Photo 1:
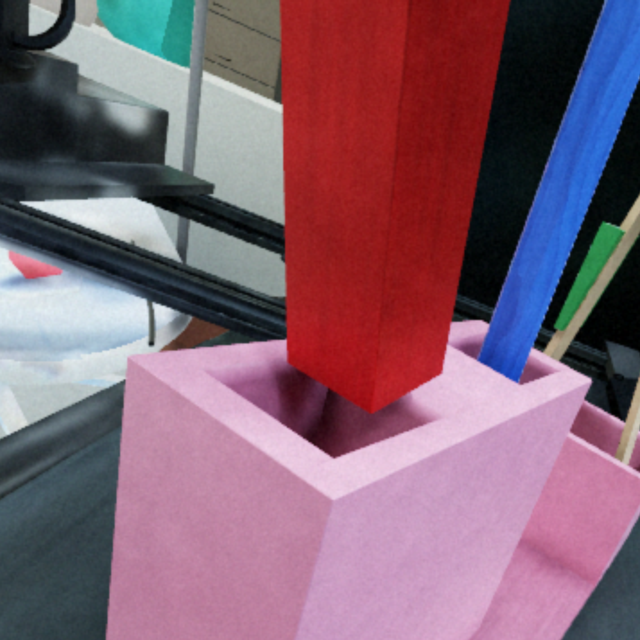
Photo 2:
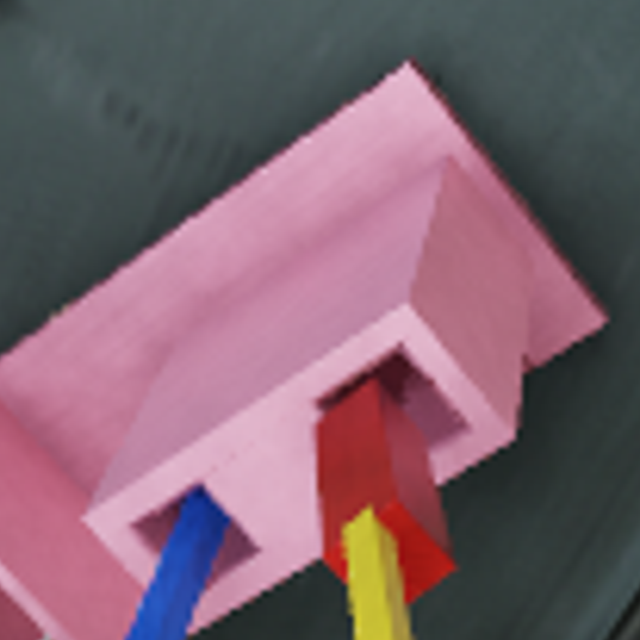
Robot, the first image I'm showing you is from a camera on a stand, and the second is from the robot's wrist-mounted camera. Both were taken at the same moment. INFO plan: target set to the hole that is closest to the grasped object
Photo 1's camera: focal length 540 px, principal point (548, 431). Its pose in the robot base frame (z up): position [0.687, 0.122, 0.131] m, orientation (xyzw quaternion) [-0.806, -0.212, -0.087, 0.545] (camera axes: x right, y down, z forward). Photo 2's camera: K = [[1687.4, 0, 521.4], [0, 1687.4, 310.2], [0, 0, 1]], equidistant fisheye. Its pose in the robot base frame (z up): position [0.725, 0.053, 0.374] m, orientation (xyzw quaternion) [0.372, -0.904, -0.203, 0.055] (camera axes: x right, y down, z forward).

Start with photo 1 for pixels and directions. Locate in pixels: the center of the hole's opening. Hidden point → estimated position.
(334, 395)
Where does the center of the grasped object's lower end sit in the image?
(368, 369)
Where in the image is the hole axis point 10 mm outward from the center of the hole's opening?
(351, 330)
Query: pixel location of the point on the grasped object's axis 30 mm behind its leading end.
(387, 141)
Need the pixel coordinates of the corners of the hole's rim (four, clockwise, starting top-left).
(207, 370), (335, 352), (440, 416), (333, 455)
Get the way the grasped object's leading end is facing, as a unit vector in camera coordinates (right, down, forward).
[-0.27, 0.76, 0.59]
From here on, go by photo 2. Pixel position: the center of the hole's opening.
(390, 417)
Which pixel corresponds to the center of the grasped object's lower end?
(368, 429)
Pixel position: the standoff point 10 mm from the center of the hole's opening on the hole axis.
(384, 442)
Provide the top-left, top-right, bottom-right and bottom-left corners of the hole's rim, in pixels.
(309, 403), (401, 343), (471, 430), (380, 486)
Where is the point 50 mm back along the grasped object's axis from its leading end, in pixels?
(385, 537)
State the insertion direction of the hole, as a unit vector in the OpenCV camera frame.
[0.05, -0.41, 0.91]
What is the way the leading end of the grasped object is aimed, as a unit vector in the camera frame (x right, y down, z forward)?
[-0.14, -0.28, 0.95]
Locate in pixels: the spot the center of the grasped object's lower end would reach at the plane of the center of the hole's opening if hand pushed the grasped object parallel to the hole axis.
(371, 418)
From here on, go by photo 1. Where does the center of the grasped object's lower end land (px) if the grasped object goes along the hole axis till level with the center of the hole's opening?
(360, 397)
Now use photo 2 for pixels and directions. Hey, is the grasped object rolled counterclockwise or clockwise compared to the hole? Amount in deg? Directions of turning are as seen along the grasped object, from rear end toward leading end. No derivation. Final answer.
counterclockwise, 1°
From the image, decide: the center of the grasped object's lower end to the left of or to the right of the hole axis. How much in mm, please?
left, 3.4 mm
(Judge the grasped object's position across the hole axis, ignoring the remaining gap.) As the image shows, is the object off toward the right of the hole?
No
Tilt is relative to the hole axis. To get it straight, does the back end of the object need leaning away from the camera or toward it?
Away from the camera
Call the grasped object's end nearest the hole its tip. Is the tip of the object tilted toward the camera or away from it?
away
